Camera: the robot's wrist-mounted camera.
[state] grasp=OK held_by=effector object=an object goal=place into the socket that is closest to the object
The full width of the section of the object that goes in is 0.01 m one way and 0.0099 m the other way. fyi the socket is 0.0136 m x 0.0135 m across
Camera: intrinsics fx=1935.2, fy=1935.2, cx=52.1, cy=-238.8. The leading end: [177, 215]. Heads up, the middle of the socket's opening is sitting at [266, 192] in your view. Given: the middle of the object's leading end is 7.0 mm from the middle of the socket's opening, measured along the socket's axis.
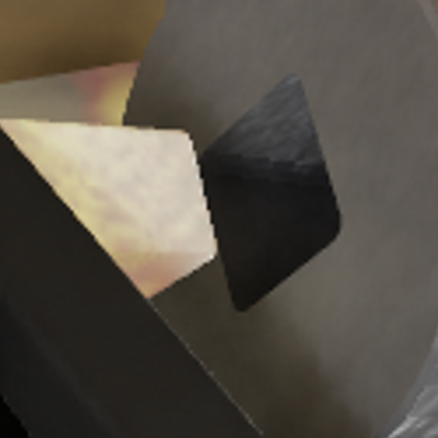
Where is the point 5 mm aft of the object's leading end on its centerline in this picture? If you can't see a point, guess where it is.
[118, 213]

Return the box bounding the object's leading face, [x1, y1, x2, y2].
[133, 127, 224, 303]

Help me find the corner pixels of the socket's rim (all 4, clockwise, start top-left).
[194, 154], [297, 67], [347, 235], [235, 318]

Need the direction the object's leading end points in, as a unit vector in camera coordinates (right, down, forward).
[0.86, 0.14, 0.49]

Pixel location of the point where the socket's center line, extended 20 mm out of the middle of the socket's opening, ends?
[39, 165]

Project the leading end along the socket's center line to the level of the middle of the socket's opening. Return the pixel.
[252, 223]

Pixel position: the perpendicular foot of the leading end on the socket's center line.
[190, 183]

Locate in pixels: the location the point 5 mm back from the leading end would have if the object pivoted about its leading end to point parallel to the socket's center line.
[120, 209]

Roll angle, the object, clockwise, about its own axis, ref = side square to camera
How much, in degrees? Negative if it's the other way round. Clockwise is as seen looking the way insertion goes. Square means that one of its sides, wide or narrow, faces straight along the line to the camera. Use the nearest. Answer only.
-24

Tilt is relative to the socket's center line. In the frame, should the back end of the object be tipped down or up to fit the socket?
up

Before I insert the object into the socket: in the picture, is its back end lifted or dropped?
Dropped

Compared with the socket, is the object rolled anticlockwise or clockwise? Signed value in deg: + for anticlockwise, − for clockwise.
-4

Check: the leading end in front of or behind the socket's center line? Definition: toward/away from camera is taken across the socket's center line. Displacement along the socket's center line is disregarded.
behind

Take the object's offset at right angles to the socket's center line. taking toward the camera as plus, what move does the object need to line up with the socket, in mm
+1.3 mm
